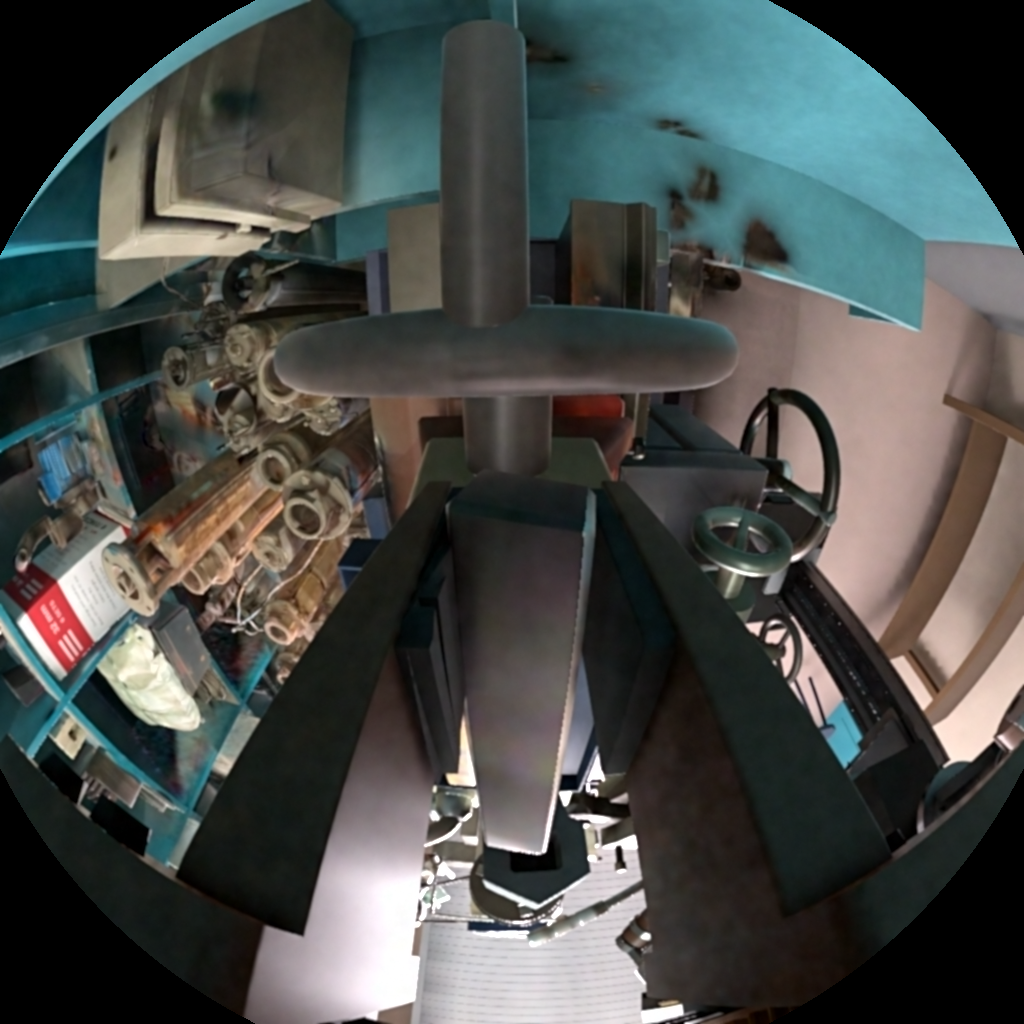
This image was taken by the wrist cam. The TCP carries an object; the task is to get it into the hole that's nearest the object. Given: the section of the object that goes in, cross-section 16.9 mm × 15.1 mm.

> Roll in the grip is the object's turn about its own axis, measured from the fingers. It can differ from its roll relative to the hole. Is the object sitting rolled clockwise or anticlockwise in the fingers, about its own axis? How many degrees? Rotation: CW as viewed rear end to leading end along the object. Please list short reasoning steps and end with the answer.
Across its leading end, its midline runs from (490,823) to (548,833)
Square in the fingers, that would run from (489,828) to (549,828)
So it's rolled about 11° clockwise
Answer: clockwise, 11°

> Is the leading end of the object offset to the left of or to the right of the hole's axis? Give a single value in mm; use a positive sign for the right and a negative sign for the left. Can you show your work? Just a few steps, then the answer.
Leading end at (519,829), hole at (535,851)
Gap along the axis ≈ 33.7 mm
Pushed straight in, it lands at (517,851)
Its miss has a component of 18.0 px to the left
Scale that way ≈ 2.87 px/mm
Offset = 18.0 / 2.87 = 6.3 mm
Answer: -6.3

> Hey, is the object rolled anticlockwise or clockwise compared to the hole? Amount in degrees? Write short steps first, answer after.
Across its leading end, its midline runs from (490,823) to (548,833)
Matched to the hole, that would run from (489,829) to (548,827)
So it's rolled about 14° clockwise
Answer: clockwise, 14°

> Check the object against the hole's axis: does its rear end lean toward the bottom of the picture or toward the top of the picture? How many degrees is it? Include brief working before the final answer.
Leading end at (519,829)
50 mm back along its center line: (524,733)
If it were straight, that would be at (523,760)
The difference has a component of 28.8 px toward the top of the picture
At about 4.54 px/mm, that's 28.8 / 4.54 = 6.3 mm
Its rear end leans asin(6.3 / 50) = 7° that way, so its leading end points toward the bottom of the picture
Answer: up, 7°
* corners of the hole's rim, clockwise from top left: (508,832), (558,829), (563,869), (510,872)
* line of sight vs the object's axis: 22°
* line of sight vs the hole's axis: 12°
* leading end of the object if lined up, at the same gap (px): (541,828)
